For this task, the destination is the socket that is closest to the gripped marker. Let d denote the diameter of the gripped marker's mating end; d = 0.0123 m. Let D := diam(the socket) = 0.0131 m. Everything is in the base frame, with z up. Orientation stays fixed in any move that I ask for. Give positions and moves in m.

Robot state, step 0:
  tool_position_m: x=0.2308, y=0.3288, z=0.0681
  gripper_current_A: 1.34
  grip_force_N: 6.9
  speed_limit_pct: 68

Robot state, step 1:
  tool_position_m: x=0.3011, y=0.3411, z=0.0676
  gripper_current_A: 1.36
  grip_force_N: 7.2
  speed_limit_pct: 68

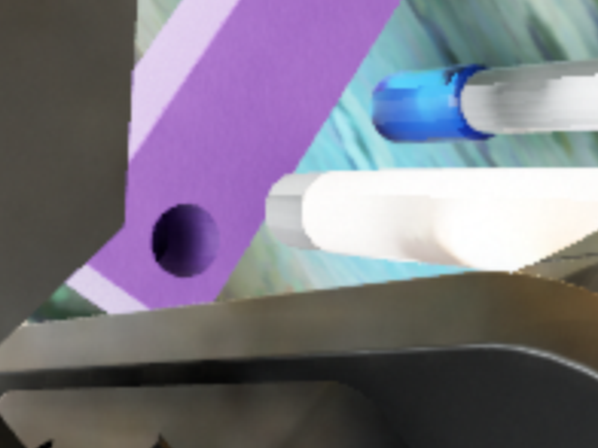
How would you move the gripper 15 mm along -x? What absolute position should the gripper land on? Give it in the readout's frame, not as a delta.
x=0.2861, y=0.3411, z=0.0676
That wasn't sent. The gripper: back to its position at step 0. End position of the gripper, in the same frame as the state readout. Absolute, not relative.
x=0.2308, y=0.3288, z=0.0681
